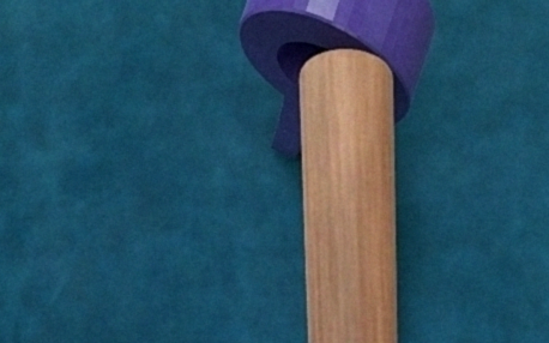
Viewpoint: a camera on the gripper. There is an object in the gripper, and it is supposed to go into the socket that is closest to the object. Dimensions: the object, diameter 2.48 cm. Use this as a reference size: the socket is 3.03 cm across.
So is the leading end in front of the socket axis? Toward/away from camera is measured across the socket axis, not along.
Yes
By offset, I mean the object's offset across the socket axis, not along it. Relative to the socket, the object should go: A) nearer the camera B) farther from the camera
B
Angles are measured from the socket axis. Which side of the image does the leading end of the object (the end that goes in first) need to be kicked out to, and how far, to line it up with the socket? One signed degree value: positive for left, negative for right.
-20°
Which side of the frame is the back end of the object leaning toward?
Right
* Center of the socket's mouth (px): (325, 78)
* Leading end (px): (346, 70)
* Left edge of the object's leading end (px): (300, 65)
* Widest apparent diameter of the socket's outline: 107 px
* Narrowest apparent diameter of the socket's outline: 49 px
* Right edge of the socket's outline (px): (372, 101)
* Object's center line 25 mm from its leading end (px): (348, 167)
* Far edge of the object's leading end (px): (338, 90)
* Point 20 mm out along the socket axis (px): (304, 142)
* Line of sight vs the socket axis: 64°
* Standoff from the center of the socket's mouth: 4.8 mm
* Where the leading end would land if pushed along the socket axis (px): (351, 52)
